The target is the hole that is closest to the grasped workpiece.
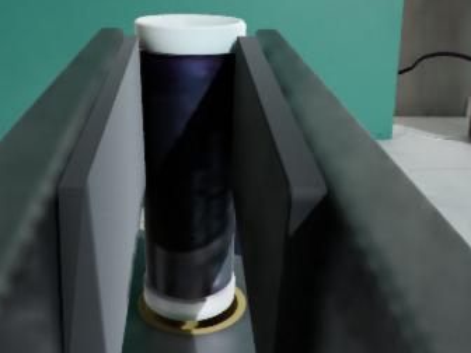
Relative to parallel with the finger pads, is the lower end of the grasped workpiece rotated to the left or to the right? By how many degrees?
left, 0.4°
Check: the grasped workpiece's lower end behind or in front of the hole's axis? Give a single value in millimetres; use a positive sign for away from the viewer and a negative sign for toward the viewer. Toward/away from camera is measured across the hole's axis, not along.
-0.2
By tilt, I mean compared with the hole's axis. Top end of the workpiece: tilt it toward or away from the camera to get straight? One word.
away
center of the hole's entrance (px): (191, 301)
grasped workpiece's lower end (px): (189, 293)
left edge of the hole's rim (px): (145, 301)
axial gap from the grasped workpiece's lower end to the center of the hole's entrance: 2.0 mm
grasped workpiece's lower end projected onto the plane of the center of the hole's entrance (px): (189, 301)
